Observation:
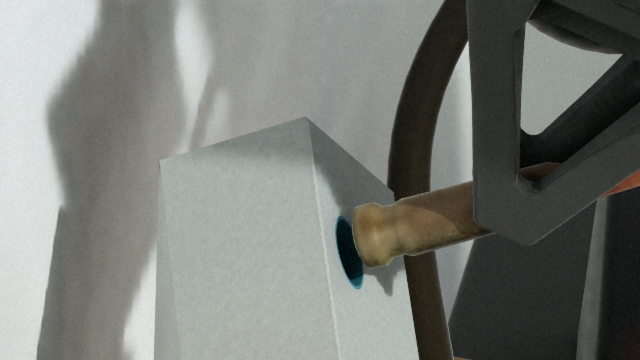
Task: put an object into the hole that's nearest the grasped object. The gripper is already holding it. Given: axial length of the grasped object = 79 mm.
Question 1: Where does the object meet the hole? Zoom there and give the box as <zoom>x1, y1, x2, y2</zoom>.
<zoom>320, 110, 560, 350</zoom>
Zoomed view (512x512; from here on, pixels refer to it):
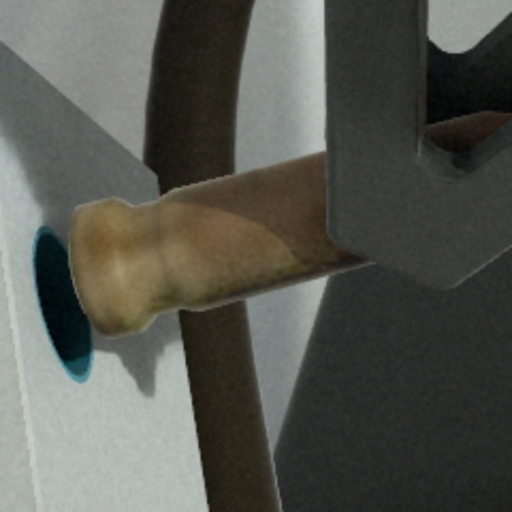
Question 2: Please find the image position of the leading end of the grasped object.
(85, 274)
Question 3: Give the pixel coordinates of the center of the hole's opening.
(63, 304)
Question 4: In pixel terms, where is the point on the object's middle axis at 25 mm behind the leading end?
(298, 218)
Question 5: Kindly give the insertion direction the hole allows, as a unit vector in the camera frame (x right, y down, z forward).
[-0.91, 0.27, 0.32]
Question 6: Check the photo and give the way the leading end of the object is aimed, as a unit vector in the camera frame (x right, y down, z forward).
[-0.91, 0.25, 0.32]
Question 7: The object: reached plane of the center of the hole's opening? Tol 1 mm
No
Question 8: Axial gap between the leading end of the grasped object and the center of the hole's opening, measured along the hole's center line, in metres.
0.0039 m
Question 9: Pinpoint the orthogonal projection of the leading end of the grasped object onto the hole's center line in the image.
(95, 295)
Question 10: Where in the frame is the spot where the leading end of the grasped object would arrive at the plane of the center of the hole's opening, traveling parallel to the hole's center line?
(53, 283)
